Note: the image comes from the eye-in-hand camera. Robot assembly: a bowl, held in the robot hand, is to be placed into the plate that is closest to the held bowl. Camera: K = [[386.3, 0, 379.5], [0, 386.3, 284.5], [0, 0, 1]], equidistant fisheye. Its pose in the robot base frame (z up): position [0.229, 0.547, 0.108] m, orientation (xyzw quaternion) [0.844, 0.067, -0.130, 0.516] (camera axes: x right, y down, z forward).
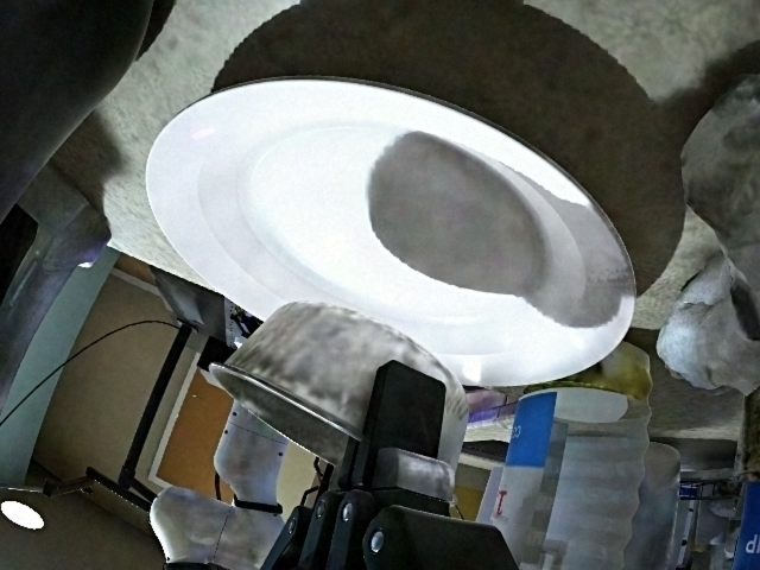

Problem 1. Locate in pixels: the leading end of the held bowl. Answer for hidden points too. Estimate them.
(371, 363)
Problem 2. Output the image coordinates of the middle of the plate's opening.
(367, 300)
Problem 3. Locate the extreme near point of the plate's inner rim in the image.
(418, 101)
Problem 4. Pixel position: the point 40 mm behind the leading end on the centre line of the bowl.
(326, 443)
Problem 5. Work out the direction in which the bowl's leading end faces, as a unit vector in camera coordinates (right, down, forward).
[0.44, -0.73, 0.52]
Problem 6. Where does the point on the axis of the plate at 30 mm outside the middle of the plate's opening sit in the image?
(346, 359)
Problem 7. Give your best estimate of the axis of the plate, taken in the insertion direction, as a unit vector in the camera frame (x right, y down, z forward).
[0.29, -0.85, 0.43]
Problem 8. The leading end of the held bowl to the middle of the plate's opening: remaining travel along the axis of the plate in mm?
29 mm
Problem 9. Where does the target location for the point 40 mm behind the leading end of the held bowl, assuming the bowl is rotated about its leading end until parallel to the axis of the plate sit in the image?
(343, 451)
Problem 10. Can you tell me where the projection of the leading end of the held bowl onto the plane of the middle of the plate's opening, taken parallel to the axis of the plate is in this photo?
(390, 306)
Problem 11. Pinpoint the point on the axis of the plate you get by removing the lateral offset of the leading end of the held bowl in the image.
(347, 356)
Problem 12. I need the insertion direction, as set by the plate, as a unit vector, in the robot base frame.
[0.00, 0.00, -1.00]
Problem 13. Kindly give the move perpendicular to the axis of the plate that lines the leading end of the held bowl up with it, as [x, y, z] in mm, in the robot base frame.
[-11.0, 0.4, 0.0]
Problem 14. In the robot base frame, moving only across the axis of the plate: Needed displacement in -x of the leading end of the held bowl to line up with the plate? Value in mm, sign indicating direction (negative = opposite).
11
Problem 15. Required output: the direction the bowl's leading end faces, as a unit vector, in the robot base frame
[0.17, -0.14, -0.98]
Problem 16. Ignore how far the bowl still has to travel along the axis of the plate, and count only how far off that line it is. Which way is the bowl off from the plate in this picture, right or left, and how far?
Right, 11 mm
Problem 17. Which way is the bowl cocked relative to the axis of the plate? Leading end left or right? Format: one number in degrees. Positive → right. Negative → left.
10.7
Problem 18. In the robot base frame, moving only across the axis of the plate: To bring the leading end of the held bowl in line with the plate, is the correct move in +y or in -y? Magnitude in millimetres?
0 mm
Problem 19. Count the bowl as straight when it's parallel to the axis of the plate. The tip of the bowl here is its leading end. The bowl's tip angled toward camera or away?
away
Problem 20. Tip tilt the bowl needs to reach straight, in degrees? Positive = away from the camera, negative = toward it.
-6.7°
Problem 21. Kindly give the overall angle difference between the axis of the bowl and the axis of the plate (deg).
12.6°
